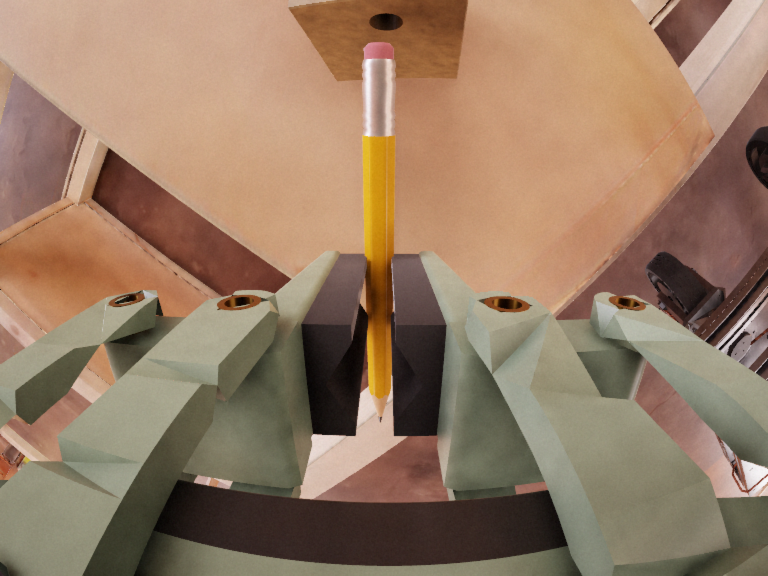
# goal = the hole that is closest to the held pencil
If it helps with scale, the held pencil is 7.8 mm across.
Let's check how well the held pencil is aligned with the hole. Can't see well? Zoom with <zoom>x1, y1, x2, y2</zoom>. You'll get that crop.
<zoom>270, 0, 500, 230</zoom>
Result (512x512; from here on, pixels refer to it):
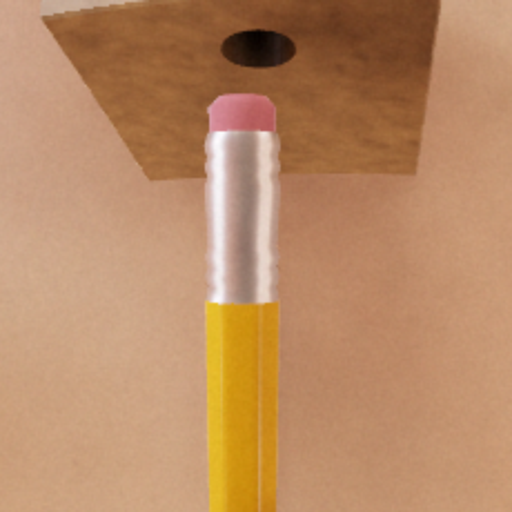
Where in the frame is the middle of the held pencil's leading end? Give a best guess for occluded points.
(242, 96)
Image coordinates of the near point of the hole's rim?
(259, 29)
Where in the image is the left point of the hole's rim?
(220, 49)
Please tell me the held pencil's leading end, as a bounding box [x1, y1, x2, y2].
[208, 92, 276, 100]
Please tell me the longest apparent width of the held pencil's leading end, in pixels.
67
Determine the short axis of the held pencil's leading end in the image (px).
8
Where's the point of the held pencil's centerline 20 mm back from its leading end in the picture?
(242, 281)
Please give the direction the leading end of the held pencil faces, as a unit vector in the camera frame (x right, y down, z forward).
[0.00, -0.86, -0.52]
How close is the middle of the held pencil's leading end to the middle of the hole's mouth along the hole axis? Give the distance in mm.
9.8 mm
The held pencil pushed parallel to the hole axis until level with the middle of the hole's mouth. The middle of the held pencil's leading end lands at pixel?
(244, 23)
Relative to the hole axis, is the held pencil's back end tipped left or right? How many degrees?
1° right
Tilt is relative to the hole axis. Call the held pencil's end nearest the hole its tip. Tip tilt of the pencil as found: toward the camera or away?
As found, the tip is tilted 23° toward the camera.
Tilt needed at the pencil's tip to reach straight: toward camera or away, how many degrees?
Away, 23°
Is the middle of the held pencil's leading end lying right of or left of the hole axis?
left
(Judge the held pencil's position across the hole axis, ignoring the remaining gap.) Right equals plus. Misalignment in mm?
-1.6 mm
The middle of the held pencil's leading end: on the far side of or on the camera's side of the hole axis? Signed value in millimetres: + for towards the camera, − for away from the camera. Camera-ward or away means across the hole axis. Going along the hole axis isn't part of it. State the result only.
+5.4
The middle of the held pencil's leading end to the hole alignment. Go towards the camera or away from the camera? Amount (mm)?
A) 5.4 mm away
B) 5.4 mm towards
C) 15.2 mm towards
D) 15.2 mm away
A
